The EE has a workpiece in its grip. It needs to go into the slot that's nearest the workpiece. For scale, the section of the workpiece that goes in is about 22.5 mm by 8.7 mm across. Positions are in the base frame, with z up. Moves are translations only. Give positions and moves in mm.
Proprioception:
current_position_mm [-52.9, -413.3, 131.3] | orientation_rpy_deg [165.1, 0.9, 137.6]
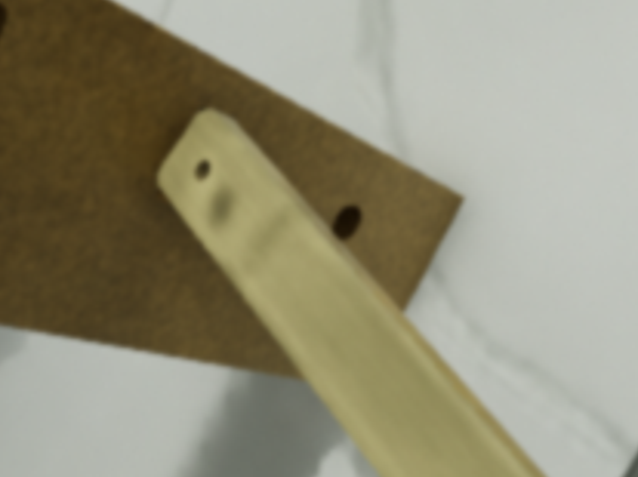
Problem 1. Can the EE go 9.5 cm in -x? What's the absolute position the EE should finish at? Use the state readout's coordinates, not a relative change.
[-147.9, -413.3, 131.3]

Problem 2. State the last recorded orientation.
[165.1, 0.9, 137.6]
